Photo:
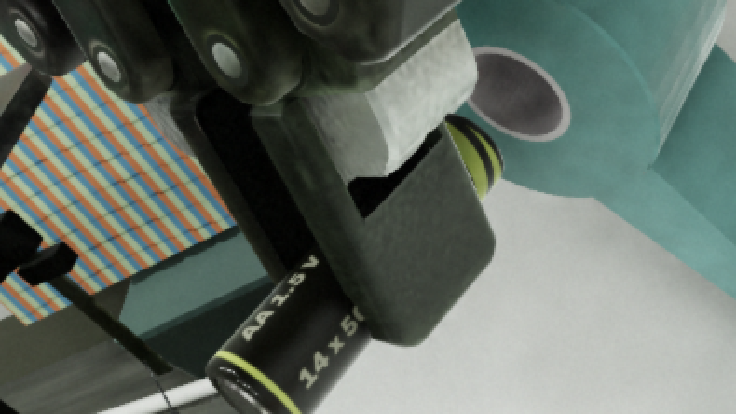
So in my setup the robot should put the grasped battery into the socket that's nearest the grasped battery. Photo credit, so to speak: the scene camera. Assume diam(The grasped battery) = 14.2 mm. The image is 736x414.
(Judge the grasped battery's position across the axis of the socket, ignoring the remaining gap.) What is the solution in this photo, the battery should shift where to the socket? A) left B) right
B

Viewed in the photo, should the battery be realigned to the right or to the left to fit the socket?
Right

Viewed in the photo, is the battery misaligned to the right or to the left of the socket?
Left

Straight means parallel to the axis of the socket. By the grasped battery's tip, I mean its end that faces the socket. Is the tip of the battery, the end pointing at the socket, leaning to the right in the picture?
Yes

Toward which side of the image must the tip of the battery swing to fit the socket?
Left

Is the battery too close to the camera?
Yes.

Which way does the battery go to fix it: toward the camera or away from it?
Away from the camera, 1.4 mm.

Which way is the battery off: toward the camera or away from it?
Toward the camera, 1.4 mm.
